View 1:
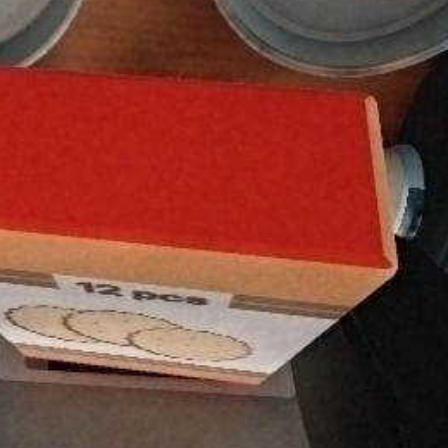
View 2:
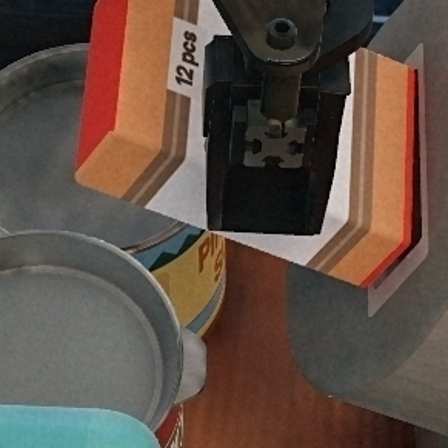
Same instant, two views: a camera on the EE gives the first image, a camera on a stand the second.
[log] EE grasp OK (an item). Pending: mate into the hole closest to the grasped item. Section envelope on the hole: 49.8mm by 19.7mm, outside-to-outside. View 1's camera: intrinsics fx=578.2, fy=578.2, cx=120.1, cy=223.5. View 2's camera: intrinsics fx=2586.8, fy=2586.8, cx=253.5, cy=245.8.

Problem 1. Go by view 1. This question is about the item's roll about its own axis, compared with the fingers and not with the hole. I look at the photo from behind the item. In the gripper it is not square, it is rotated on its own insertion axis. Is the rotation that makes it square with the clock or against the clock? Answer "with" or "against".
against

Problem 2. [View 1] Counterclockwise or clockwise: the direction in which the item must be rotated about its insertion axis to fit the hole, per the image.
counterclockwise

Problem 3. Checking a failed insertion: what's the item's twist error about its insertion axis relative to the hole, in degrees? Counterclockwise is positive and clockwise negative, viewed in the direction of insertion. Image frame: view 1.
-3.6°
